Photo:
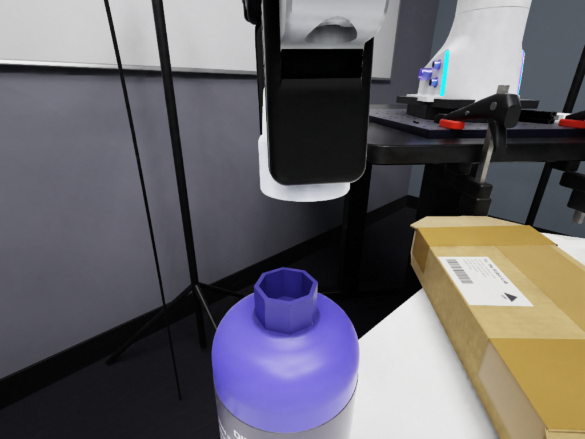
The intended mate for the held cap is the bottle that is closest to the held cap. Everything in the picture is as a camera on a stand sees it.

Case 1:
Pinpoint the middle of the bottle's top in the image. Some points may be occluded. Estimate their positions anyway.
(286, 284)
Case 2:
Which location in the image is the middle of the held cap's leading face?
(304, 188)
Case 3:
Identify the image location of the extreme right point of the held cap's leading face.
(349, 188)
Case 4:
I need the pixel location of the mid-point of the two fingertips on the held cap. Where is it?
(306, 169)
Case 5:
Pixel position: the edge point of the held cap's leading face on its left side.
(260, 189)
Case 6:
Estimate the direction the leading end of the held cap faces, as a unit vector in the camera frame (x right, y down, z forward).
[0.01, 0.94, 0.35]
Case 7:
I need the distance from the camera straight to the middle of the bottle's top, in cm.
9.8 cm
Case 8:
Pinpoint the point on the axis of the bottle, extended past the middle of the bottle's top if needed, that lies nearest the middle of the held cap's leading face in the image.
(287, 192)
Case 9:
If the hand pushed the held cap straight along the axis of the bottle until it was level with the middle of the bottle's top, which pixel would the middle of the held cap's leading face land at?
(302, 277)
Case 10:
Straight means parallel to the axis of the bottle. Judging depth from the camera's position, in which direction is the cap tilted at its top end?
Away from the camera's position
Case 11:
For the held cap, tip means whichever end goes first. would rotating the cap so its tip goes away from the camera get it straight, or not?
yes
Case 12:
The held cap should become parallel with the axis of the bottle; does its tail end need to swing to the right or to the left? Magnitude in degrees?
1.2 deg right
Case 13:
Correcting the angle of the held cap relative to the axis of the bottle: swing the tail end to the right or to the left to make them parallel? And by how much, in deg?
1.2 deg right
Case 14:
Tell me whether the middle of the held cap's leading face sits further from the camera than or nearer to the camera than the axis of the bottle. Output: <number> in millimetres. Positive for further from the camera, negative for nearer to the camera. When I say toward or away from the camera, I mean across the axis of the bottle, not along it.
3.7
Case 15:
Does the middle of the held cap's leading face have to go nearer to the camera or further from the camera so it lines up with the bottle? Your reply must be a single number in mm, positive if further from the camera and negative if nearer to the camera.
-3.7
